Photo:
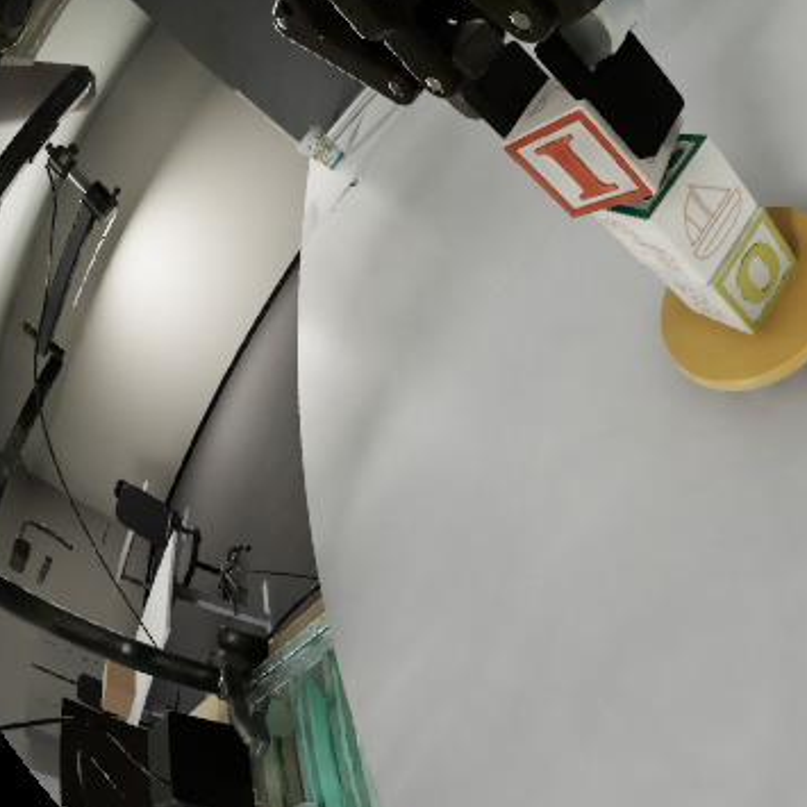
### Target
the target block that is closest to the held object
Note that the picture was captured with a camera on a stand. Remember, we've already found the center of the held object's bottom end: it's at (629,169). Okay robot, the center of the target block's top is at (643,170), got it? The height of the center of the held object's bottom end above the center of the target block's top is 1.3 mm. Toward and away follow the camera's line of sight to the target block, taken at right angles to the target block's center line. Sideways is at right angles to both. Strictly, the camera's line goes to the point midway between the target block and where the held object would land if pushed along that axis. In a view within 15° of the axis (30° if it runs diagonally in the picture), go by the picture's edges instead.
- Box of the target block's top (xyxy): [582, 129, 711, 222]
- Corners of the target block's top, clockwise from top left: (640,129), (711,133), (647,222), (582,206)
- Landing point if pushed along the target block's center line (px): (632,172)
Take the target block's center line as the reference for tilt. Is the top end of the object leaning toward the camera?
No
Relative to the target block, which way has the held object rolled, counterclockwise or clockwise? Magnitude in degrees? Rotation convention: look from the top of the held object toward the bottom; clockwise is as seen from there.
24 deg counterclockwise
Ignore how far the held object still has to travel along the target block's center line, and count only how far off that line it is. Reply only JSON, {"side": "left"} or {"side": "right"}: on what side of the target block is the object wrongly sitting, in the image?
{"side": "left"}
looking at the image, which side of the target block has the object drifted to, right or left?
left
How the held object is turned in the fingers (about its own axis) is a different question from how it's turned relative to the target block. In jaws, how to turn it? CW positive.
+9°
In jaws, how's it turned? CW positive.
-9°
